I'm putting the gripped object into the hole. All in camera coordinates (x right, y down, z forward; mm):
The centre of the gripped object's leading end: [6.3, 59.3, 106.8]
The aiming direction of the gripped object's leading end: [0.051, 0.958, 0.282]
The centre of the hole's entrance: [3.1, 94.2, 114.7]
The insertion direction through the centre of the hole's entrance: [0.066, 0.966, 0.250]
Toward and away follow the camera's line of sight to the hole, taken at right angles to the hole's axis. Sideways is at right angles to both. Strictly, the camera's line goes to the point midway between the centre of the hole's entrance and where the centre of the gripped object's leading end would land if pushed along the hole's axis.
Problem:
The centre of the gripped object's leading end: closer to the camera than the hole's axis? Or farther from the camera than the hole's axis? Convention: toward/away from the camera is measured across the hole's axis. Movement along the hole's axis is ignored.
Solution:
Farther
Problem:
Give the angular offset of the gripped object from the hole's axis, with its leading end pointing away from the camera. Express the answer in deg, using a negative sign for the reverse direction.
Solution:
2
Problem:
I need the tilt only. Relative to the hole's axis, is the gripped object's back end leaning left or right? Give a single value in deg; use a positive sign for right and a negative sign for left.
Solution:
1
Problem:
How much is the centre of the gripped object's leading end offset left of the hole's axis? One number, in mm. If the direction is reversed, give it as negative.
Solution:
-6
